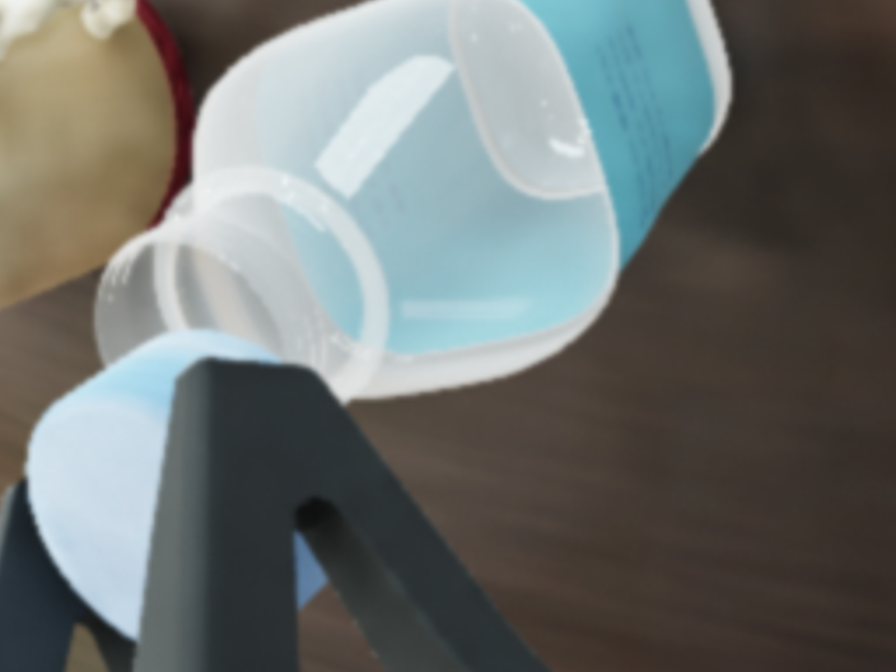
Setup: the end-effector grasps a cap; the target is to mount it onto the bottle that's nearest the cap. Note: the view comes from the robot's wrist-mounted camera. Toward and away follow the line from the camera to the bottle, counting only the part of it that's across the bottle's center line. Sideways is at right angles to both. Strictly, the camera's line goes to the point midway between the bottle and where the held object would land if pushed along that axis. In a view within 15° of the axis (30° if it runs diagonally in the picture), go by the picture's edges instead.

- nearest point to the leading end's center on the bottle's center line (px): (141, 380)
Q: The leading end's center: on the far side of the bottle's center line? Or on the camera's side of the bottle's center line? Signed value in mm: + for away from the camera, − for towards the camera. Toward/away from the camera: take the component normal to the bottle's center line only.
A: -3.5
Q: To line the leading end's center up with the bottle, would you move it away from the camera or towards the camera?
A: away
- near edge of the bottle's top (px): (265, 285)
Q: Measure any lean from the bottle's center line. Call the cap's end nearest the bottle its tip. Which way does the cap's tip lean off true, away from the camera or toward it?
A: Toward
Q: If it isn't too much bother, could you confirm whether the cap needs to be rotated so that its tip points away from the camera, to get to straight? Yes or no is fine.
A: Yes
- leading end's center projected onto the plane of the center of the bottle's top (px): (280, 423)
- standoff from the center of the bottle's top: 9.2 mm
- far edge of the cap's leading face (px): (156, 514)
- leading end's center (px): (235, 462)
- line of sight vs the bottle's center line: 42.1 degrees
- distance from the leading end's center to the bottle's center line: 13.1 mm
